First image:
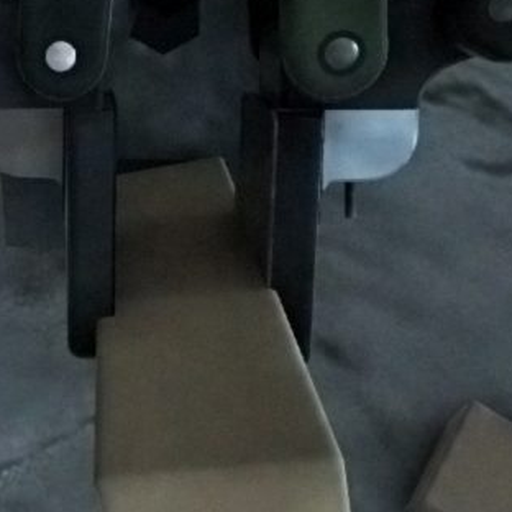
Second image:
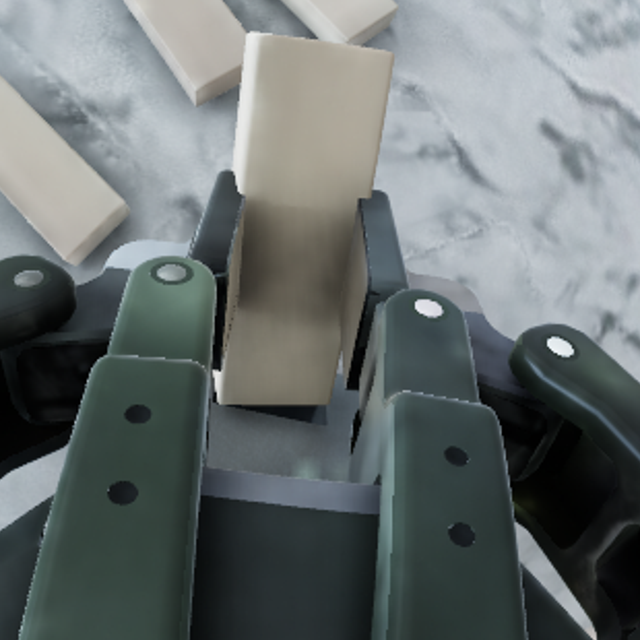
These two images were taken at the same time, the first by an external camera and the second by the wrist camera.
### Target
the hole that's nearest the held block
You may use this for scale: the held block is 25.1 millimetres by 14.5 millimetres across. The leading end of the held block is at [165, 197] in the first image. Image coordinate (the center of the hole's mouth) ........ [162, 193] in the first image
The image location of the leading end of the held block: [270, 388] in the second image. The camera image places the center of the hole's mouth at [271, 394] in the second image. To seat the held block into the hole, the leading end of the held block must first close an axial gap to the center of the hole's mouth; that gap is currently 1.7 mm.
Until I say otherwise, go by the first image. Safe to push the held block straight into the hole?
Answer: Not yet. Tilt the held block's tail end 6.4° to the left, pivoting on its leading end. Turn it 10.6° clockwise, as seen from its tail end. Move the held block 0.7 mm to the left. Then guide it straight in.
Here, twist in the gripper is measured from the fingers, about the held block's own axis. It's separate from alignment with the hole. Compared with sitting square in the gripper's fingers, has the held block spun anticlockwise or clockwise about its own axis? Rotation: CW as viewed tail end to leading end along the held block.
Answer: anticlockwise
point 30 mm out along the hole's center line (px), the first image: [156, 269]
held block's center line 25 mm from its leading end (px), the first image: [177, 262]
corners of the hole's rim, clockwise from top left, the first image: [99, 157], [229, 161], [226, 229], [101, 223]
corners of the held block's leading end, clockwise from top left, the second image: [212, 369], [316, 371], [330, 406], [217, 406]
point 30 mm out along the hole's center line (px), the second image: [305, 277]
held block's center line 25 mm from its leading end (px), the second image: [284, 287]
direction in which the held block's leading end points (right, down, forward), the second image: [-0.11, 0.88, 0.45]
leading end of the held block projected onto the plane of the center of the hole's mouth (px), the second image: [268, 394]
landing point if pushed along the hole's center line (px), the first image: [166, 193]
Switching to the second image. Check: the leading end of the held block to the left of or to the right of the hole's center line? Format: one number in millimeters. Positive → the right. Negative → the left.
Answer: -0.7
